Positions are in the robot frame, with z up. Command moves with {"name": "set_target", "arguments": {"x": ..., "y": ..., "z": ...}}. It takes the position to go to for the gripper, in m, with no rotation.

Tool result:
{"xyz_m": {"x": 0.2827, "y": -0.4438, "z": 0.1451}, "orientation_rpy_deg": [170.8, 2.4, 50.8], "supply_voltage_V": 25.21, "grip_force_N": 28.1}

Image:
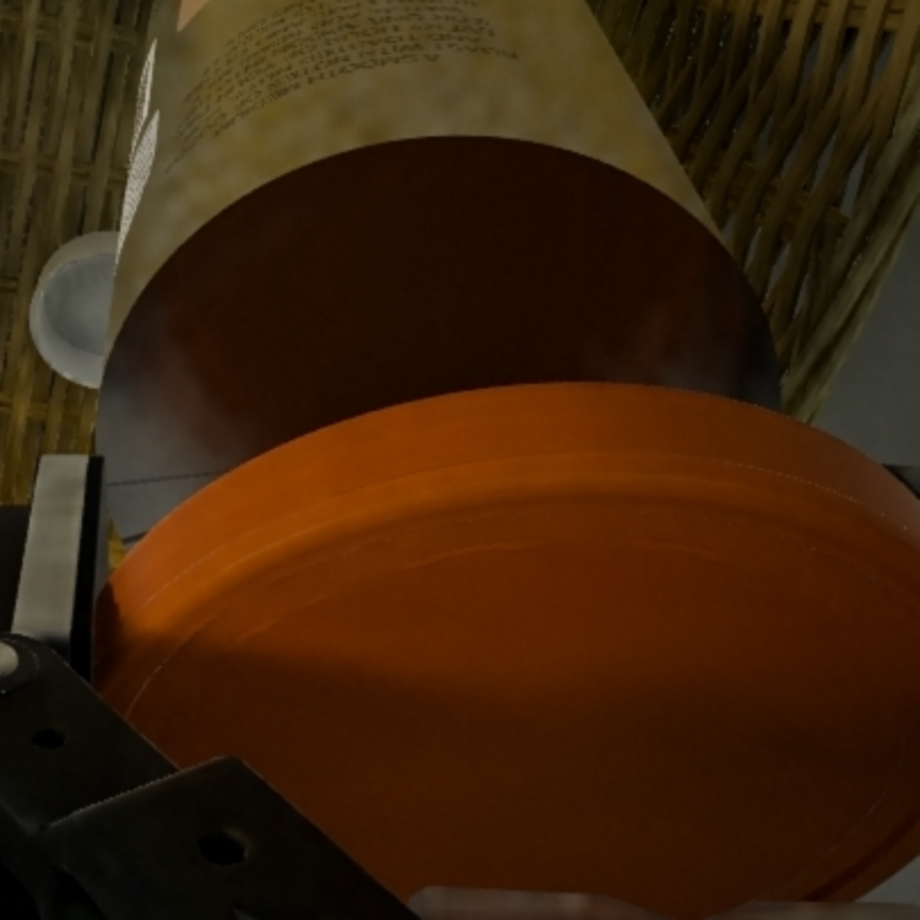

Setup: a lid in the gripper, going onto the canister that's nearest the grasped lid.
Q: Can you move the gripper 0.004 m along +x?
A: {"name": "set_target", "arguments": {"x": 0.2867, "y": -0.4438, "z": 0.1451}}
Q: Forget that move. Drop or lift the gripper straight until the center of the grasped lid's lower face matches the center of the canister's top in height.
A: {"name": "set_target", "arguments": {"x": 0.2827, "y": -0.4438, "z": 0.1077}}
